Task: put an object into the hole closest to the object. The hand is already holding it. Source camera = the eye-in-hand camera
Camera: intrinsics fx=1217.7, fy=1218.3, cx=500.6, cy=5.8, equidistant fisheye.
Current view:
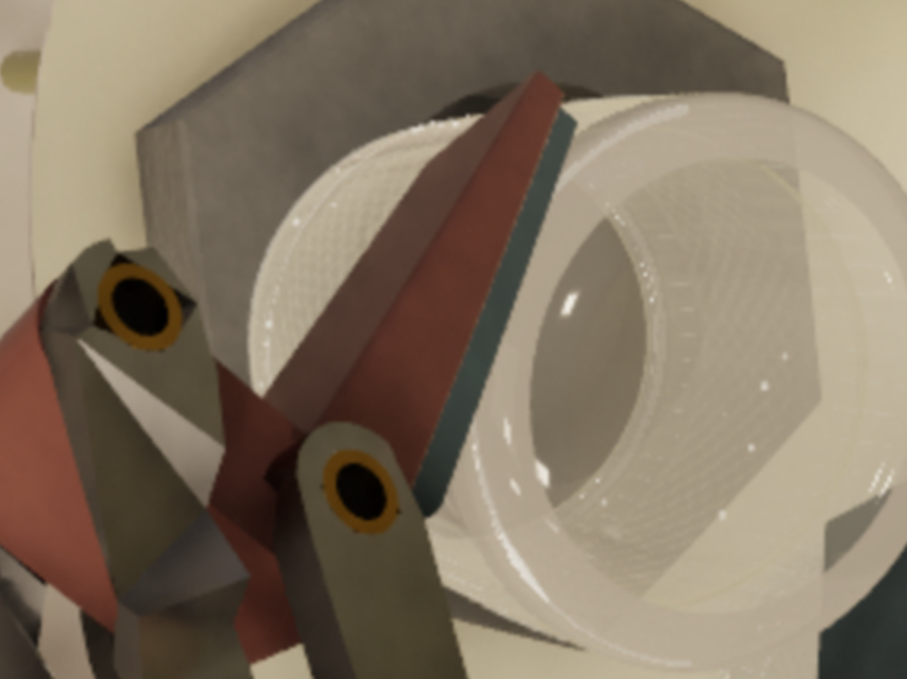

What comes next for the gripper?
Swing the object's rear end 6 deg further from the camera, pivoting on its leading end. Shift the object 1.31 cm toward the top of the picture and 2.04 cm further from the camera. Then push it straight in.
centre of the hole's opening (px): (545, 286)
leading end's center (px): (466, 343)
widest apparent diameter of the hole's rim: 409 px
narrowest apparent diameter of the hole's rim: 359 px
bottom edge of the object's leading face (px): (431, 558)
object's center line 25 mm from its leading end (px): (518, 353)
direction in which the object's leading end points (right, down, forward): [-0.37, 0.19, 0.91]
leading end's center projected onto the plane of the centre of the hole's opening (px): (442, 337)
